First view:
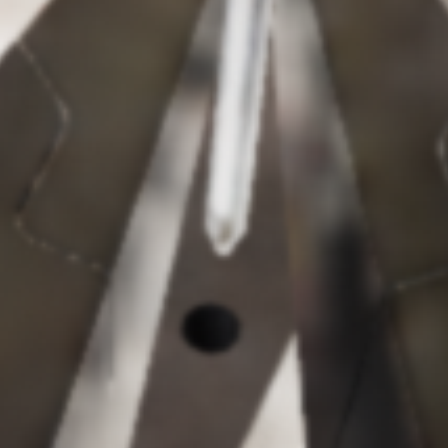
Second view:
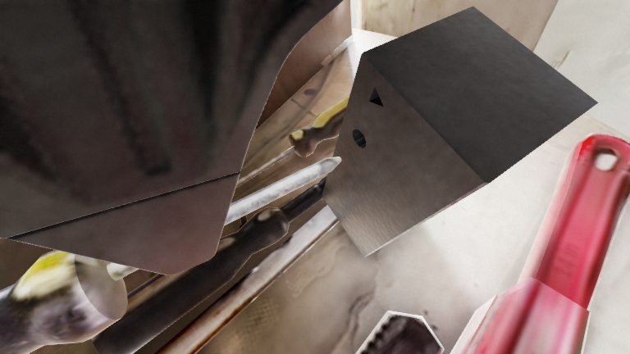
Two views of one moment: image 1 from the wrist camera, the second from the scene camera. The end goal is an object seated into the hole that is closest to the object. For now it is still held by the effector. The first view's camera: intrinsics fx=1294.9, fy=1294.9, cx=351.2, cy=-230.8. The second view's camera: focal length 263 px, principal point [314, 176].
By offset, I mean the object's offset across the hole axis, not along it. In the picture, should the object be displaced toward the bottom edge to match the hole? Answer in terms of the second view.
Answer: No

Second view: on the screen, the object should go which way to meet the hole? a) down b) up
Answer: b

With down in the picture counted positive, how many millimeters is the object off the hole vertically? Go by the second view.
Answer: 2.8 mm

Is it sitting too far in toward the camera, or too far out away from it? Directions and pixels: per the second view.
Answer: Too far out away from it

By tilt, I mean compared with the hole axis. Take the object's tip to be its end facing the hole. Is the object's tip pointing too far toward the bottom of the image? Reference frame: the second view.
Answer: Yes

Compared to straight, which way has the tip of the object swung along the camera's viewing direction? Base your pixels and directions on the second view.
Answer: Away from the camera

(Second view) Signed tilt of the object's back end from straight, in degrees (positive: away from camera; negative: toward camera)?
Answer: -3°
